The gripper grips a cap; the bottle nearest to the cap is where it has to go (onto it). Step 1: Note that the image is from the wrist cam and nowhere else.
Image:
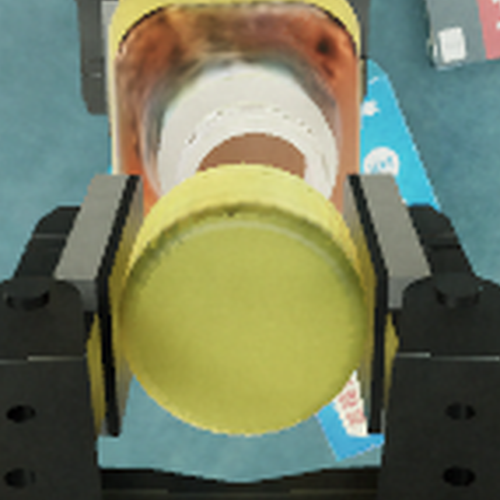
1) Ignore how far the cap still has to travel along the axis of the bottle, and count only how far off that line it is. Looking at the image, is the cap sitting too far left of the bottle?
Yes
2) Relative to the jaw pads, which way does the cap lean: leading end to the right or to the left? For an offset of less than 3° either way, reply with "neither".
neither
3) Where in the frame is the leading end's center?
[244, 269]
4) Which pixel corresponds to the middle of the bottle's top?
[254, 194]
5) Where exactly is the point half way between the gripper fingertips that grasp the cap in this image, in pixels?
[244, 252]
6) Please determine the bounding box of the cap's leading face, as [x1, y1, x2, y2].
[132, 161, 355, 370]
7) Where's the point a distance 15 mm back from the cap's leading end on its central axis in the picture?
[243, 310]
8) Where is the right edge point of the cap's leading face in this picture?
[354, 250]
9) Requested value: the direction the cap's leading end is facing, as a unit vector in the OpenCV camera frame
[0.00, -0.14, 0.99]
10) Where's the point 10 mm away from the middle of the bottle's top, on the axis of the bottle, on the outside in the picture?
[259, 211]
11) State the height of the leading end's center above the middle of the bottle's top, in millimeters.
35
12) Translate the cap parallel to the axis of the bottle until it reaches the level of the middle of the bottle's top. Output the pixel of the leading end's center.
[232, 197]
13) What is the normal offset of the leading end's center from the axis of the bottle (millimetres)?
4
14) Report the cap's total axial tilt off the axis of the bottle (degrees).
3
